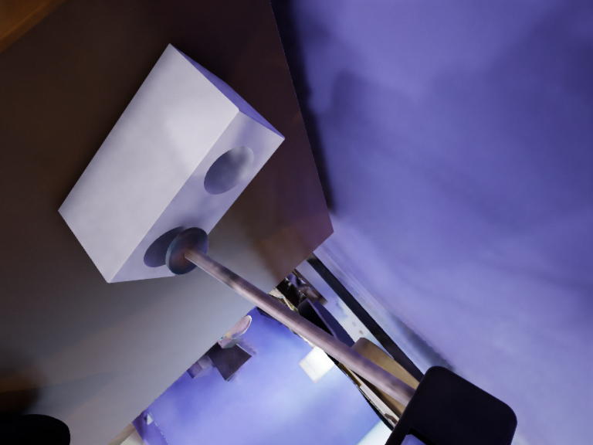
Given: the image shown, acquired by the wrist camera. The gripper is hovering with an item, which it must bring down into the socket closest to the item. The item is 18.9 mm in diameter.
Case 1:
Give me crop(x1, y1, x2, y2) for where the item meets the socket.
crop(110, 180, 360, 430)
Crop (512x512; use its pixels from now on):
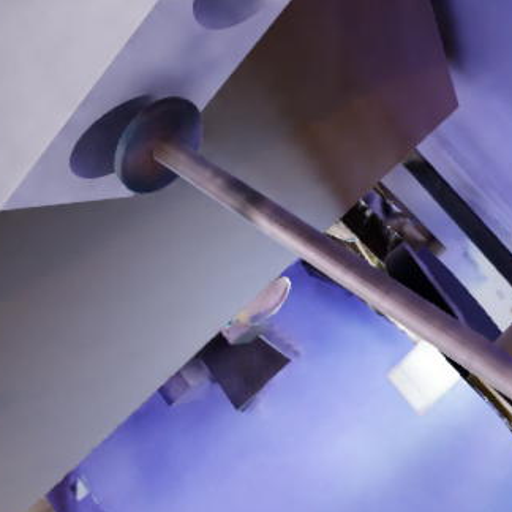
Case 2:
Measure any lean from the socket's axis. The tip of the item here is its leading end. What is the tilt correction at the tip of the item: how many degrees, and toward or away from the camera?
13.5° toward the camera
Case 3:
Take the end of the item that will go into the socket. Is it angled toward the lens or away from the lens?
Away from the lens
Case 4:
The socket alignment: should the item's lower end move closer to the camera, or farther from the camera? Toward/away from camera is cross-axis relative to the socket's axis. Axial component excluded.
closer
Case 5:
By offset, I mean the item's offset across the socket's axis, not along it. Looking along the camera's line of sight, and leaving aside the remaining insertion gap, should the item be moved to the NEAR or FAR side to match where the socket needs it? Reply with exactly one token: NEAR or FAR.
NEAR
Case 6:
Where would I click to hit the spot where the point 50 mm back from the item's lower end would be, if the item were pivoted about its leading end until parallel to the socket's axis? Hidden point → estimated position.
[334, 361]
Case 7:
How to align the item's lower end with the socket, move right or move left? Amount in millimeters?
left, 3.7 mm
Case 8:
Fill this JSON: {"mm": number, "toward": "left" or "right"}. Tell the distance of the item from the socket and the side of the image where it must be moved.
{"mm": 3.7, "toward": "left"}
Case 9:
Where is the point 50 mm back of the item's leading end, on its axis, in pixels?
[376, 287]
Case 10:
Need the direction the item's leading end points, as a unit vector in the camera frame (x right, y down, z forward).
[-0.80, -0.41, 0.45]
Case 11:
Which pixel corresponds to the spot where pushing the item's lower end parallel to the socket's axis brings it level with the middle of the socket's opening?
[143, 126]
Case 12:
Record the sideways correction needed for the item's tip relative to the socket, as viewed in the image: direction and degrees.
Right, 13.3°
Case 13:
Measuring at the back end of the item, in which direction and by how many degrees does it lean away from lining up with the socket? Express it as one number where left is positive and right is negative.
-13.3°
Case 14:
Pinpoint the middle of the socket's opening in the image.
[124, 136]
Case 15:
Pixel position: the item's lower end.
[157, 143]
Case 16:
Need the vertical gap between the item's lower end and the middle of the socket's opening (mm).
4.4 mm
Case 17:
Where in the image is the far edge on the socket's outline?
[141, 157]
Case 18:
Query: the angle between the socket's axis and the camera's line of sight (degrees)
61.7 deg
